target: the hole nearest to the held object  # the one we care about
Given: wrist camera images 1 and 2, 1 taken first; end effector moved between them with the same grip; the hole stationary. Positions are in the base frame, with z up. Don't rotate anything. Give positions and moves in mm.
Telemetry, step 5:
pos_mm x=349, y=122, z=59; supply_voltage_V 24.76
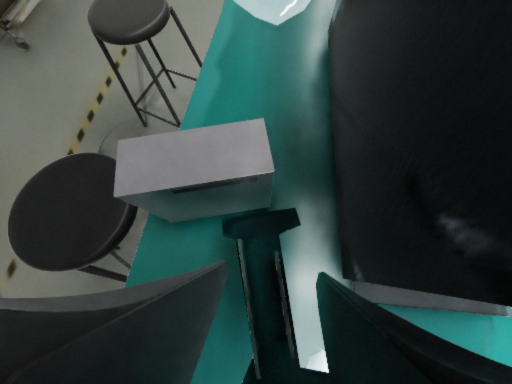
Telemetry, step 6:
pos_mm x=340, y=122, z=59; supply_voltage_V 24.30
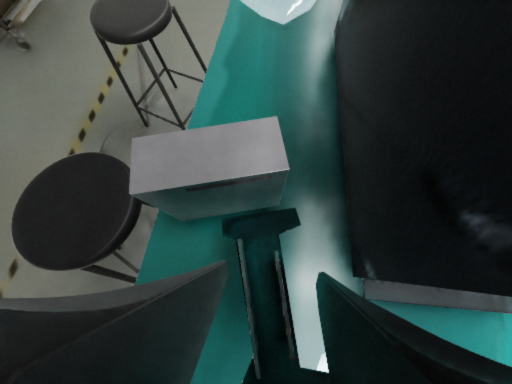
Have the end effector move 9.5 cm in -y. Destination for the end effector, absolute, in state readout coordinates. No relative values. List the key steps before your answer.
Now at x=340, y=122, z=59
Move by x=0, y=-95, z=0
x: 340 + 0 = 340
y: 122 - 95 = 27
z: 59 + 0 = 59
Answer: x=340, y=27, z=59
